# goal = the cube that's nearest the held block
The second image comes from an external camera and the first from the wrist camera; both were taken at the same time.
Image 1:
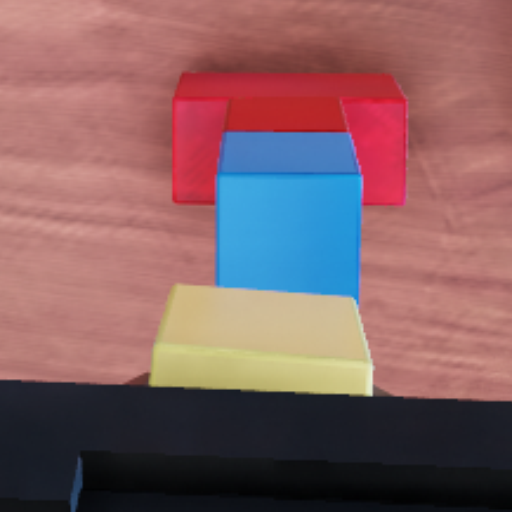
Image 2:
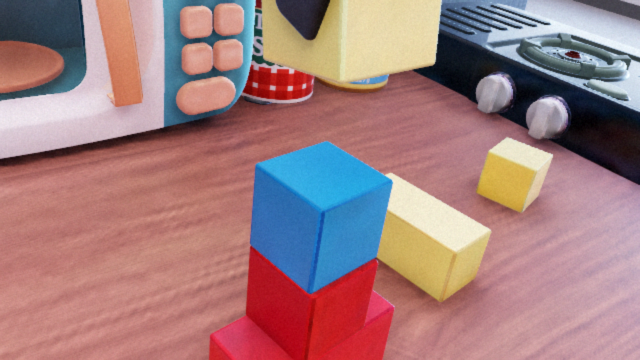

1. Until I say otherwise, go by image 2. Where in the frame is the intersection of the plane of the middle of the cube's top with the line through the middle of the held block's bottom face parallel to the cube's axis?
[328, 190]
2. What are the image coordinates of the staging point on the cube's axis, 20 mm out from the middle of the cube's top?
[334, 107]
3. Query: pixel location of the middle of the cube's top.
[324, 171]
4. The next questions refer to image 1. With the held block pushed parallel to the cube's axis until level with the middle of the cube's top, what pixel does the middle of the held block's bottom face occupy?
[257, 281]
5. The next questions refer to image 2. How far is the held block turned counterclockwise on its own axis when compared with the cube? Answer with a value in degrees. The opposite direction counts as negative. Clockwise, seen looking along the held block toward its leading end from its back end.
-3
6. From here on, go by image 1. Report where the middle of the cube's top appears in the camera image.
[288, 243]
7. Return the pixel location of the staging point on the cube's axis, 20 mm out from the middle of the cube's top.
[291, 288]
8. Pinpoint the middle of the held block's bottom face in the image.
[256, 378]
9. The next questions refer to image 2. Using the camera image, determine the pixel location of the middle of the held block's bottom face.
[348, 63]
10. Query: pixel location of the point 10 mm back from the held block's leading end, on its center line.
[349, 19]
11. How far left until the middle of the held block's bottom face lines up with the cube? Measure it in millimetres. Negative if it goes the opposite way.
2
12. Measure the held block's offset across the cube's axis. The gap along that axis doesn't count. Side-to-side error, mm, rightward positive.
2 mm
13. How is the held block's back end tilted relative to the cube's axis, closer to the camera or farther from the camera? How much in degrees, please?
farther, 6°
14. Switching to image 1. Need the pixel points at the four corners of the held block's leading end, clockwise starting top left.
[169, 281], [355, 295], [344, 475], [155, 461]
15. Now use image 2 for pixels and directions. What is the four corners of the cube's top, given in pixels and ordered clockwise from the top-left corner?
[253, 162], [327, 139], [396, 180], [321, 211]
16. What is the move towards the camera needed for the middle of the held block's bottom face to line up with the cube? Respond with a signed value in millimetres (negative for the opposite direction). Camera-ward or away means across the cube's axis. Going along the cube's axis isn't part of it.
-10
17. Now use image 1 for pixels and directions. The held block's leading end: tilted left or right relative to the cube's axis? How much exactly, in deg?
0°
